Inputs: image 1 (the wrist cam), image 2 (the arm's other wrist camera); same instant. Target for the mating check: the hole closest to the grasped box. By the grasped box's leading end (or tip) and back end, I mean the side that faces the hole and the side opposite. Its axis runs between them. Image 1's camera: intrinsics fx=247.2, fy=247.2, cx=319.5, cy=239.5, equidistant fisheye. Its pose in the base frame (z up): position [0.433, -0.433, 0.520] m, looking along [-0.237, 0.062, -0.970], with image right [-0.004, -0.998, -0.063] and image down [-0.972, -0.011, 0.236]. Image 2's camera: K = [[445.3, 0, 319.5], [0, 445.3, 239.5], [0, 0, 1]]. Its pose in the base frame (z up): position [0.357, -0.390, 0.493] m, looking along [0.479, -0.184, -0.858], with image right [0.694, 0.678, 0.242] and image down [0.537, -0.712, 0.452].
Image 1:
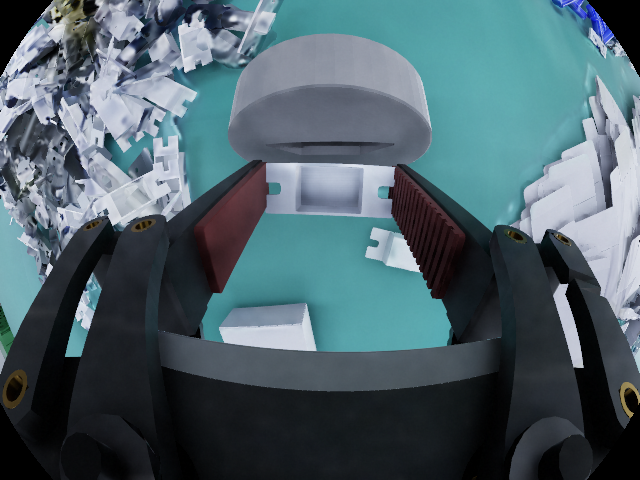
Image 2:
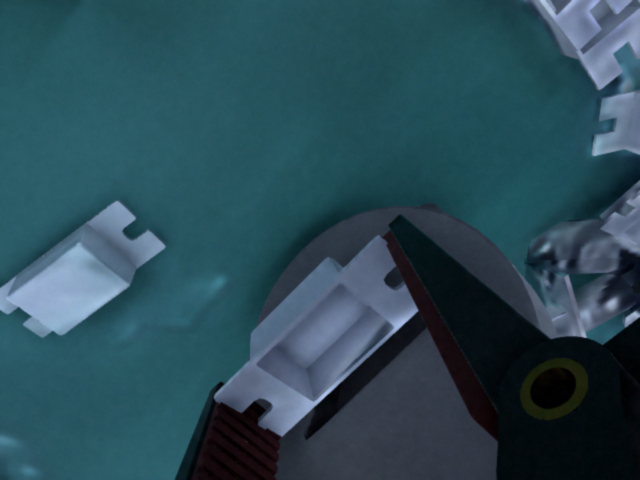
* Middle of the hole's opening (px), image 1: (330, 148)
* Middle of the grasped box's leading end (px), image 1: (330, 162)
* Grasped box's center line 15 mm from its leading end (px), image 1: (329, 192)
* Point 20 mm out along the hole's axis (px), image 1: (329, 186)
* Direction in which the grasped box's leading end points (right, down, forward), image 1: [0.02, -0.93, -0.37]
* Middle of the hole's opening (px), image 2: (363, 353)
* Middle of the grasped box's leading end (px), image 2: (351, 353)
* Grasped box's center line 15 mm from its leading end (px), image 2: (314, 324)
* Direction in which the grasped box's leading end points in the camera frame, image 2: [0.70, 0.62, 0.36]
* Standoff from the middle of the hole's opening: 8 mm
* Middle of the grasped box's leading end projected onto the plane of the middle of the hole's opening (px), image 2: (366, 358)
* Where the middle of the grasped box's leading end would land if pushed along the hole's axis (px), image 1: (330, 146)
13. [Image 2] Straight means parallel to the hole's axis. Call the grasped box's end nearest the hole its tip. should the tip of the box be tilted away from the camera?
yes
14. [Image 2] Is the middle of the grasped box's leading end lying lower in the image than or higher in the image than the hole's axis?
Lower
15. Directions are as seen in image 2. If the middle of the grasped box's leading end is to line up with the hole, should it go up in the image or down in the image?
Up
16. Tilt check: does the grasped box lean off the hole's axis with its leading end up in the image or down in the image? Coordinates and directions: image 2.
Down
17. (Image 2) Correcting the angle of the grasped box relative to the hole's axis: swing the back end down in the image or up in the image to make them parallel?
Down
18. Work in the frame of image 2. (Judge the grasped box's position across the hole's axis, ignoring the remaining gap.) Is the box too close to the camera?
Yes.
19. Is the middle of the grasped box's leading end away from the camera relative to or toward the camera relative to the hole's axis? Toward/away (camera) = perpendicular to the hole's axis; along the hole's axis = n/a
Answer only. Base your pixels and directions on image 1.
Toward
